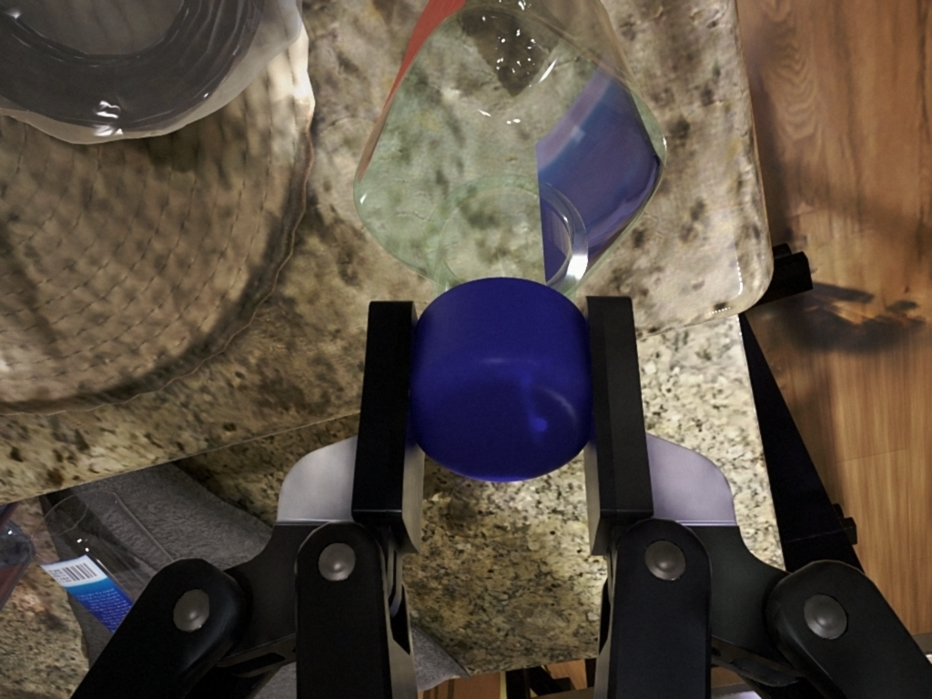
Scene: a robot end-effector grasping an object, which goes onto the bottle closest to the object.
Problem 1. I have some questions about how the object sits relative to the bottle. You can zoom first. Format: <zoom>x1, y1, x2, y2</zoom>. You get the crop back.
<zoom>330, 120, 660, 450</zoom>
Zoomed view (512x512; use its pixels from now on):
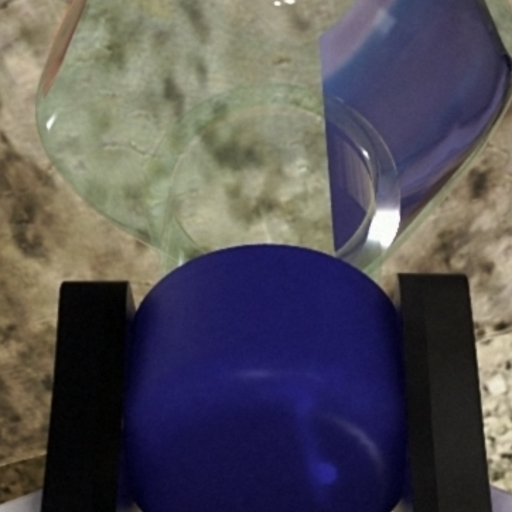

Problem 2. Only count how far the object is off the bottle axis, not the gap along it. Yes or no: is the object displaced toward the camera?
No

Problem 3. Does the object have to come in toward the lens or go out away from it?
in

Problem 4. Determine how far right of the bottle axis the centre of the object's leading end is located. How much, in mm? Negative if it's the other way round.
-0.3

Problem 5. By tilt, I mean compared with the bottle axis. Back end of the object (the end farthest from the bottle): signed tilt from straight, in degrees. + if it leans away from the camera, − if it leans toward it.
6°

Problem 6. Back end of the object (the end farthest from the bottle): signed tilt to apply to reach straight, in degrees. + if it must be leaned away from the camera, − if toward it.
-6°

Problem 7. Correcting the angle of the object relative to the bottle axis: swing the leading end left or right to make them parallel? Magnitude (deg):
0°

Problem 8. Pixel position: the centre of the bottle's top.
(269,267)

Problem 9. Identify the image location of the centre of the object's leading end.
(266,352)

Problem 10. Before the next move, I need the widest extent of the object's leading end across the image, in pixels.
277 px

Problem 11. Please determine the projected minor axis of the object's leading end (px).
203 px

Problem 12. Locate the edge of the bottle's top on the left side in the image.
(157,266)

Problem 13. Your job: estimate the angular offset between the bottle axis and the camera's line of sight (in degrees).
32°

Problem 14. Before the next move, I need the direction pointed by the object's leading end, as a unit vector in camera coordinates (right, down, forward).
[0.04, -0.68, 0.73]

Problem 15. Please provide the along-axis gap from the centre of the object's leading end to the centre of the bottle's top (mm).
6.4 mm

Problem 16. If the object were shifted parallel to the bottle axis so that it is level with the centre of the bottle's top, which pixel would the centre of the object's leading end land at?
(266,319)
